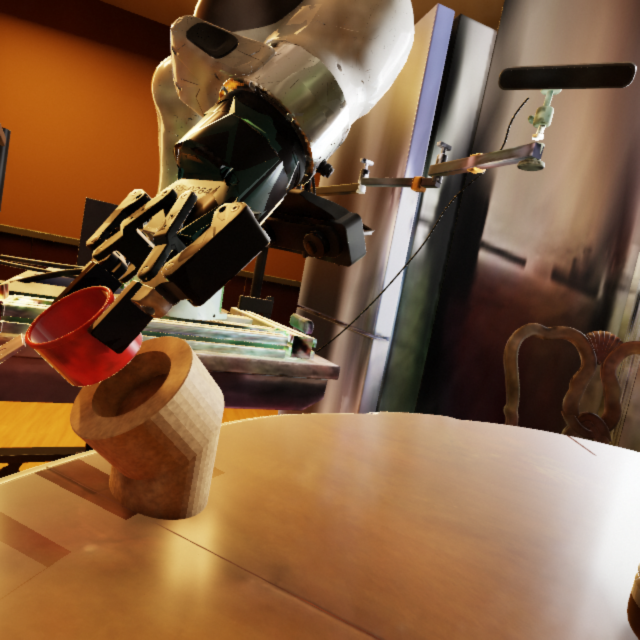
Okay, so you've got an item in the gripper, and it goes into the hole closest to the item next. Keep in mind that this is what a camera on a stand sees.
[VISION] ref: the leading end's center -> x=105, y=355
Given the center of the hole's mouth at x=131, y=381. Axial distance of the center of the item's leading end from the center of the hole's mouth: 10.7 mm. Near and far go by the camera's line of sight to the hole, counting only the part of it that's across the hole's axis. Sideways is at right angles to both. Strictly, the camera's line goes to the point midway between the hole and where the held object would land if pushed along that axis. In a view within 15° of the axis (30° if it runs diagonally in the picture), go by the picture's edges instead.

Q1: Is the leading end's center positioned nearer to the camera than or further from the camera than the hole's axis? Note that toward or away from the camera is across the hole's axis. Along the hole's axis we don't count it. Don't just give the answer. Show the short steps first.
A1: Leading end at x=105, y=355, hole at x=131, y=381
Gap along the axis ≈ 10.7 mm
Pushed straight in, it lands at x=116, y=367
Its miss has a component of 21.0 px further from the camera
Scale that way ≈ 0.83 px/mm
Offset = 21.0 / 0.83 = 25.3 mm
Final answer: further
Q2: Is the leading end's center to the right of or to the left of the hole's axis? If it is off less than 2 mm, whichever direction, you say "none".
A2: none
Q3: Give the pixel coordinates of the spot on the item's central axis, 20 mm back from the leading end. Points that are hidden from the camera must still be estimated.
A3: x=85, y=332
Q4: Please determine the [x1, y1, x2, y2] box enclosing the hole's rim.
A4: [91, 350, 170, 417]
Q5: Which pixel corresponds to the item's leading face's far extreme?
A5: x=93, y=342
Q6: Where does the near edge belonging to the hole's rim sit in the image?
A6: x=148, y=399
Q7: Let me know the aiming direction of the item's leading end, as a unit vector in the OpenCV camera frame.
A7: [0.29, 0.73, 0.62]
